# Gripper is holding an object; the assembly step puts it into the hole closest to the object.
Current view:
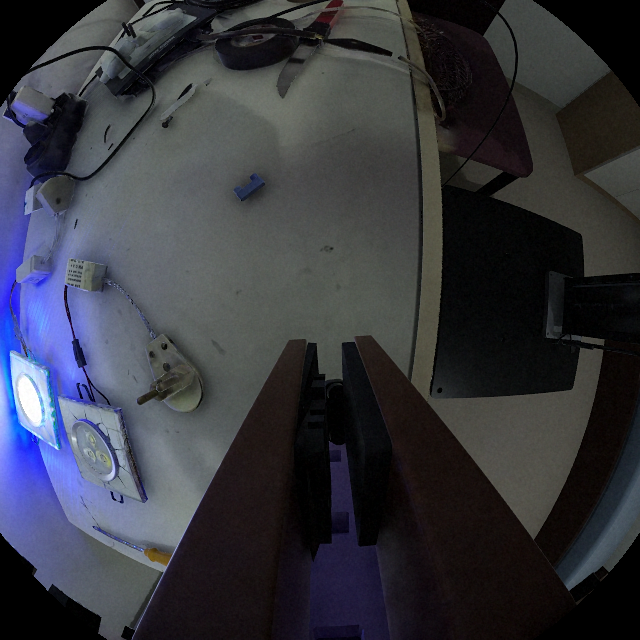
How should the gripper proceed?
Turn the object 11 degrees clockwise, as seen from its rear end. Shift the object 2.3 mm to the left. Then guide it straight in.

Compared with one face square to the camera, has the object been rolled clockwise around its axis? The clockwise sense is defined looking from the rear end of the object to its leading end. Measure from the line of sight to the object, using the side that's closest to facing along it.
No

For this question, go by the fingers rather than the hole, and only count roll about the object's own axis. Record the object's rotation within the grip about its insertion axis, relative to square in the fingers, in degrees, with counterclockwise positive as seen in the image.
+11°

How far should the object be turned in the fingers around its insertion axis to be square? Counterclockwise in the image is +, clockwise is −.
-11°
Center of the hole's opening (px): (332, 522)
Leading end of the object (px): (337, 441)
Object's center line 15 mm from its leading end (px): (335, 389)
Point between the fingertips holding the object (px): (332, 389)
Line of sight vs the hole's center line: 43 degrees
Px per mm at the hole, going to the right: 3.1
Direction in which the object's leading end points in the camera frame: [0.05, 1.00, 0.06]
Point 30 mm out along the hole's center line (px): (329, 451)
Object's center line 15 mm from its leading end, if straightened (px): (335, 389)
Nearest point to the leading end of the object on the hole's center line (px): (329, 438)
